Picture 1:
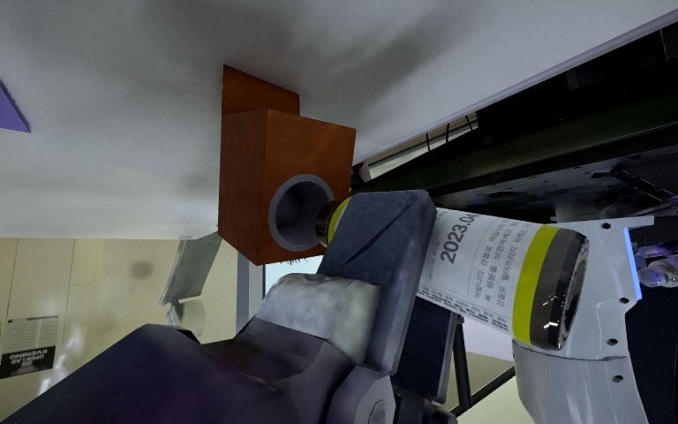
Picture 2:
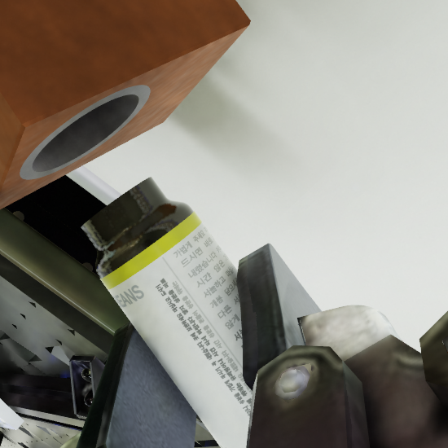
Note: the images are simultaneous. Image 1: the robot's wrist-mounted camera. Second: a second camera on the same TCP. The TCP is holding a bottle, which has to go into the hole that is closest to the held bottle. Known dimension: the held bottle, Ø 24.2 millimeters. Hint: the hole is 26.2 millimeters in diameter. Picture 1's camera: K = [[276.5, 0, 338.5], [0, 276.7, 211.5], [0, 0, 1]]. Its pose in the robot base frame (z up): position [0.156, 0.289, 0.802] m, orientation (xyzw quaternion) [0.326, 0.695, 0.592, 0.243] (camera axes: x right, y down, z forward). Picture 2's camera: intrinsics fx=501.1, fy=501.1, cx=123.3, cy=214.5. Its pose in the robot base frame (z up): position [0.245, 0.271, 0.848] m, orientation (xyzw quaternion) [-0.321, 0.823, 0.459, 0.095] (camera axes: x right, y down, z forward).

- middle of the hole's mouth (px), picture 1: [304, 213]
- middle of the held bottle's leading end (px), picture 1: [334, 224]
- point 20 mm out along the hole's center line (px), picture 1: [336, 225]
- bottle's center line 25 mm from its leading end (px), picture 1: [387, 239]
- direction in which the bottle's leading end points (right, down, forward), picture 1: [-0.66, -0.16, 0.73]
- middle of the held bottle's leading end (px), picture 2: [116, 202]
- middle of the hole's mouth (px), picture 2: [86, 135]
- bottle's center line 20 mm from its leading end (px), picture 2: [172, 279]
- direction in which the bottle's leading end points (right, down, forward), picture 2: [-0.59, -0.81, 0.03]
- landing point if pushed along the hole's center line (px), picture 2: [77, 145]
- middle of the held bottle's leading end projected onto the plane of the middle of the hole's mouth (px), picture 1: [312, 215]
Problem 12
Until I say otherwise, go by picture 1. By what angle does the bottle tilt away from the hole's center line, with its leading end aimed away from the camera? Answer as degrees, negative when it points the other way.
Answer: 0
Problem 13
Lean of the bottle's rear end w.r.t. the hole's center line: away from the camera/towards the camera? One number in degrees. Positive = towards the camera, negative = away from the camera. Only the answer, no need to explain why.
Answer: 0
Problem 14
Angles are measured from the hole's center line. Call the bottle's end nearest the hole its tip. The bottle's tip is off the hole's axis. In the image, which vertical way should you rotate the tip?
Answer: Up
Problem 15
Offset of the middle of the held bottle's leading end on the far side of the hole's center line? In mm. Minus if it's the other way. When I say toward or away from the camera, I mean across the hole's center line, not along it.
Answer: 4.0
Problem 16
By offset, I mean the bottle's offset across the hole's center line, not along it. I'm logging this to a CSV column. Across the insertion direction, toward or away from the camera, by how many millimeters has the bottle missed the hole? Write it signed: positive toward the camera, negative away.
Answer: -4.0
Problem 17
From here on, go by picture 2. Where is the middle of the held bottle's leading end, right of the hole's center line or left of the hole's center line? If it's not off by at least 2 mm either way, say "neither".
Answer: left
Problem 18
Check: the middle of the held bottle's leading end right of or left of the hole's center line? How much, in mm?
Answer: 2.8 mm left
